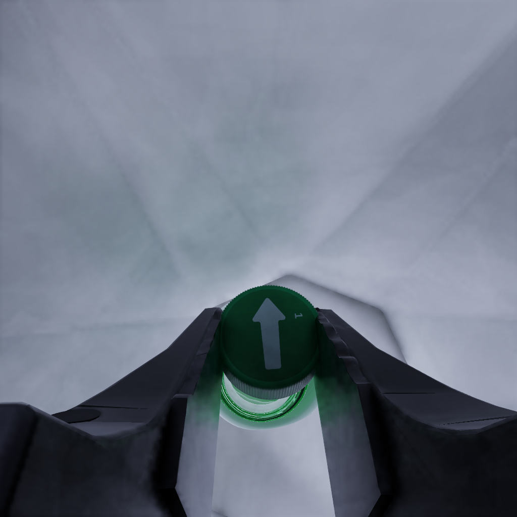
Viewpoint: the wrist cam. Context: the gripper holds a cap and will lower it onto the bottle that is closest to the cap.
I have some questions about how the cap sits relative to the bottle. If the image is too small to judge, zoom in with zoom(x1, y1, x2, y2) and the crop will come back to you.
zoom(140, 210, 350, 420)
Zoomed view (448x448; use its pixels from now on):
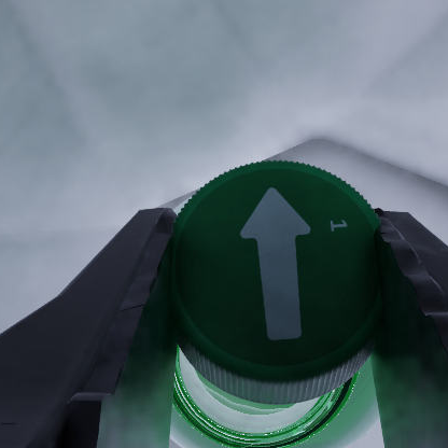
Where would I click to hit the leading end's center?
(276,293)
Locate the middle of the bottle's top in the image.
(254,355)
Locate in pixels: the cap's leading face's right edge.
(386,294)
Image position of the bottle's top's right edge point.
(342,355)
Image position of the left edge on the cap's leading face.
(166,292)
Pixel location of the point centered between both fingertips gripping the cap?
(275,197)
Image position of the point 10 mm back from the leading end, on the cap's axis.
(277,269)
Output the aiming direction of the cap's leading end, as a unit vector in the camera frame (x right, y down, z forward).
[0.00, 0.47, 0.88]
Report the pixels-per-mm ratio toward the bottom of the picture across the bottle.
7.2
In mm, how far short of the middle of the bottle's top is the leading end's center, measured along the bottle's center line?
Hard to tell from nearly end-on: about 3 to 20 mm. A look from the side would help.
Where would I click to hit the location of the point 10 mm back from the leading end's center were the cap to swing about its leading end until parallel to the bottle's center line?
(275,297)
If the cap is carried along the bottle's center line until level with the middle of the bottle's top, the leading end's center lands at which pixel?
(277,291)
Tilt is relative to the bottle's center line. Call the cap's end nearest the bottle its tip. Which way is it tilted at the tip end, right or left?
left
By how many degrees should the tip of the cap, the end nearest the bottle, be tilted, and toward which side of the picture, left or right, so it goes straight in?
2° to the right
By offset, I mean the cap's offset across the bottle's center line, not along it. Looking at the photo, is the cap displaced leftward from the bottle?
No
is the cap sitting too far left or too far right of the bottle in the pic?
too far right
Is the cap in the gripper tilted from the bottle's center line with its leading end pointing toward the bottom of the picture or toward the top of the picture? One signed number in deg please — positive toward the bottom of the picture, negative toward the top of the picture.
+20
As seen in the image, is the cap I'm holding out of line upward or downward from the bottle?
upward
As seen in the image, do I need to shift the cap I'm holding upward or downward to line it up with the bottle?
downward
